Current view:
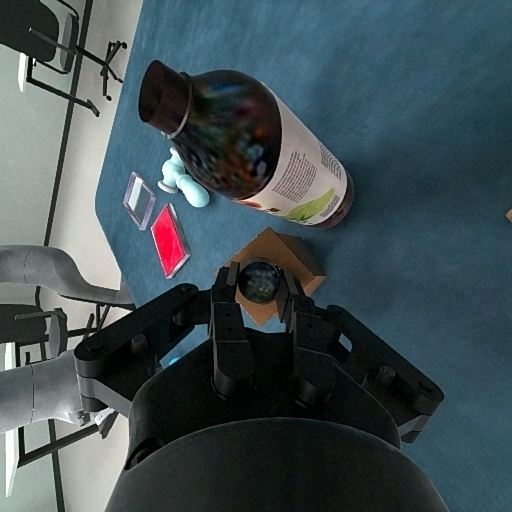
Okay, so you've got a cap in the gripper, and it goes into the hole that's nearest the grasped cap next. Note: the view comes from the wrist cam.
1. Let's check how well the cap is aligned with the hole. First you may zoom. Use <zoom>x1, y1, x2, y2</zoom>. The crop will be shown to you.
<zoom>190, 200, 310, 320</zoom>
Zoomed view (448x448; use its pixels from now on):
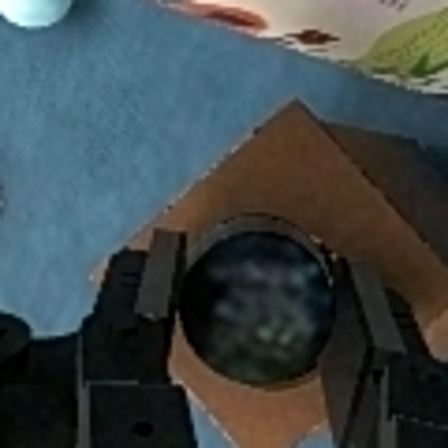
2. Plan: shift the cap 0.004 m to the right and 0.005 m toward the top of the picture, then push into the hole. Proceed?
No. That move goes the wrong way. Swing the cap's rear end 2.5° to the left and 14.6° toward the top of the picture, pivoting on its leading end. Shift the cap 0.004 m to the right and 0.005 m toward the bottom of the picture. Then guide it straight in.
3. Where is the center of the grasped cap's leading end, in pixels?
(254, 284)
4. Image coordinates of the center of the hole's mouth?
(274, 307)
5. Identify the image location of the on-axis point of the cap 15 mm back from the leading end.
(256, 306)
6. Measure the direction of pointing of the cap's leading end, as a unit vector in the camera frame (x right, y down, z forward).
[-0.03, -0.19, 0.98]
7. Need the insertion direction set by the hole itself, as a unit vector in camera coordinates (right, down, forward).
[0.02, 0.06, 1.00]
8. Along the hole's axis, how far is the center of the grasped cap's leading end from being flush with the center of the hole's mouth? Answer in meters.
Can't tell exactly from nearly end-on: probably 0.001 to 0.020 m. A side view would help.
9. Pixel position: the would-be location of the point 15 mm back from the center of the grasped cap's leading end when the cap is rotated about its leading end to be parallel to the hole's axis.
(253, 286)
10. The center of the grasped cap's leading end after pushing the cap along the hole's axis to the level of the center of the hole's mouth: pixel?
(254, 283)
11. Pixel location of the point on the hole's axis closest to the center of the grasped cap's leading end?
(274, 309)
